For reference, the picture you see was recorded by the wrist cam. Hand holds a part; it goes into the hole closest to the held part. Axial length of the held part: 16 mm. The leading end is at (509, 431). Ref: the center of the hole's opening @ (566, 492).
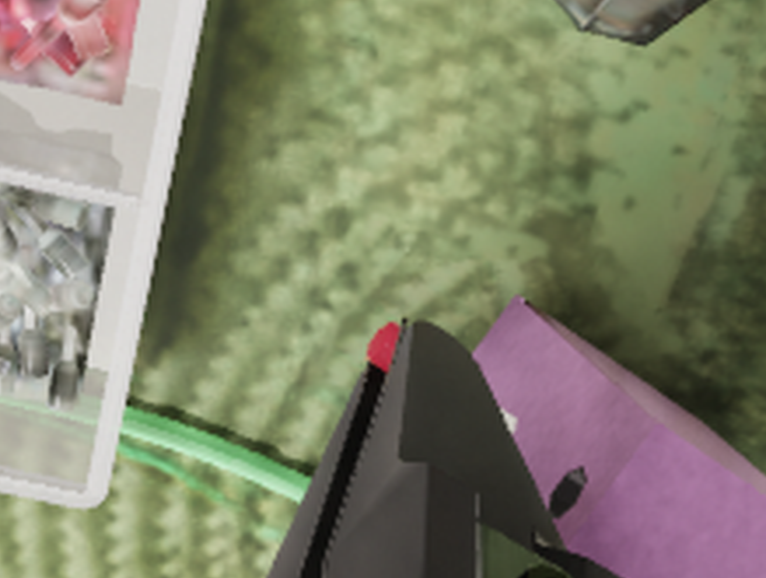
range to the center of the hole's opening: 19.7 cm
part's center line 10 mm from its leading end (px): (425, 373)
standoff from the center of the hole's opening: 6.3 mm
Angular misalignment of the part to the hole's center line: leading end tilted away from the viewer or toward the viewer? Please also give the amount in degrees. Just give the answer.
0 deg
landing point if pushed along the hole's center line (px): (561, 466)
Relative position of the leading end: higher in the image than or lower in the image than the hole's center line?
higher
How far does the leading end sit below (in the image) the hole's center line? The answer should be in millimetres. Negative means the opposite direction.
-1.8
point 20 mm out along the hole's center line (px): (394, 378)
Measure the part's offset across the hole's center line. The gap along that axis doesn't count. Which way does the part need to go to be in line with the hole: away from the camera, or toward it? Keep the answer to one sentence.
It needs to go toward the camera.
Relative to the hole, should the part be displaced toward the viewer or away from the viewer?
Toward the viewer
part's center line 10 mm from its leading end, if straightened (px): (424, 374)
